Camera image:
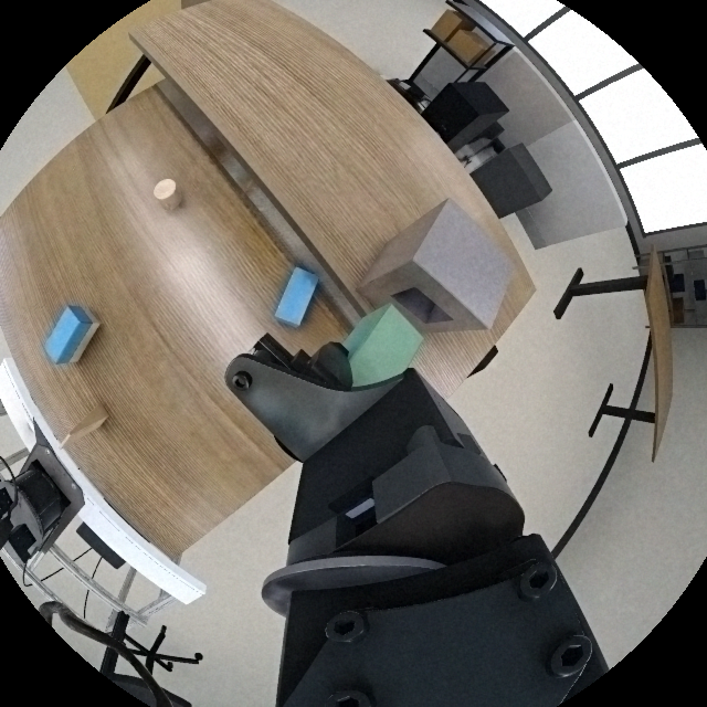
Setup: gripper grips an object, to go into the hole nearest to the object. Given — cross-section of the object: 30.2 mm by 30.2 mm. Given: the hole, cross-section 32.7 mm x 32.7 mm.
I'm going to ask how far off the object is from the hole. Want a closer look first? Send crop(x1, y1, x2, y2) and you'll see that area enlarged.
crop(310, 220, 520, 430)
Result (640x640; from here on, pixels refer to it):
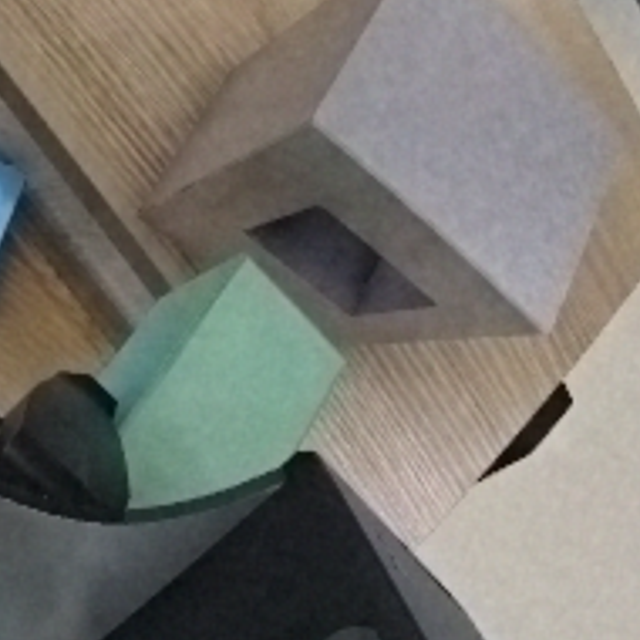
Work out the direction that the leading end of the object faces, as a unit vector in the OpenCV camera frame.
[0.52, -0.72, 0.46]
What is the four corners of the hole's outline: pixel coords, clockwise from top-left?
[241, 231], [319, 203], [439, 306], [350, 316]
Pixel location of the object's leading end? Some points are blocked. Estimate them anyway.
[252, 326]
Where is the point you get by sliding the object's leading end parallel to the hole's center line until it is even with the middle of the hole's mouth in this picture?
[299, 244]
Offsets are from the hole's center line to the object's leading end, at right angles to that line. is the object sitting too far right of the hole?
no
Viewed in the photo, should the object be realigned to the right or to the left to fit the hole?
Right
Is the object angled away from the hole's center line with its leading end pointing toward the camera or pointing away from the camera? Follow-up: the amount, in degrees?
away, 19.4°
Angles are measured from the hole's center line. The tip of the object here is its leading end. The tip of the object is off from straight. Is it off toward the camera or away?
away
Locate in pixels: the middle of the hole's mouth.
[336, 266]
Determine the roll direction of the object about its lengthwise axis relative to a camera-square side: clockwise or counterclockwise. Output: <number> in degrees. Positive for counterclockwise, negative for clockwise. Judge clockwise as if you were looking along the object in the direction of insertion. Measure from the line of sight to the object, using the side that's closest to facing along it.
-21.1
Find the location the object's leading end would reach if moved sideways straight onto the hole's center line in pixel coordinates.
[291, 348]
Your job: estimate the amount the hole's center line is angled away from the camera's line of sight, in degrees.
66.7°
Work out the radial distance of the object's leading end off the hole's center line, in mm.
8.9 mm
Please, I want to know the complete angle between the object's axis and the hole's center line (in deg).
19.6°
